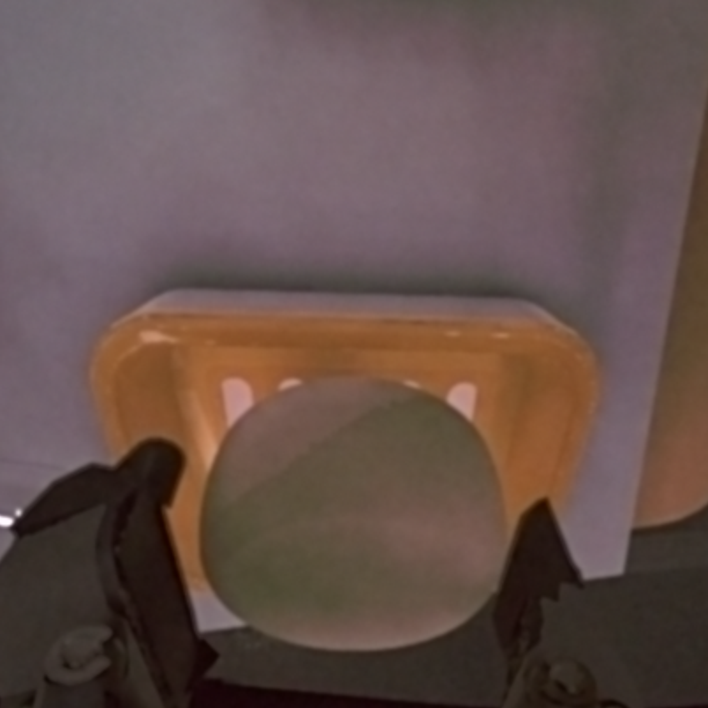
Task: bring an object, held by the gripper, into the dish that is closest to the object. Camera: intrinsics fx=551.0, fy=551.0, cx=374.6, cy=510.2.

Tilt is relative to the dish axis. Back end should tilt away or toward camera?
toward
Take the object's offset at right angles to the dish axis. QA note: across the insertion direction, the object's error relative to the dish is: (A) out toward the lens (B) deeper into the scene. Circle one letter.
A
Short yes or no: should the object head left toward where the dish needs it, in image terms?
Yes
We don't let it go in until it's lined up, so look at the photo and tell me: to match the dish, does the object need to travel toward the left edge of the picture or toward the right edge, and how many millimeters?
Toward the left edge, 1 mm
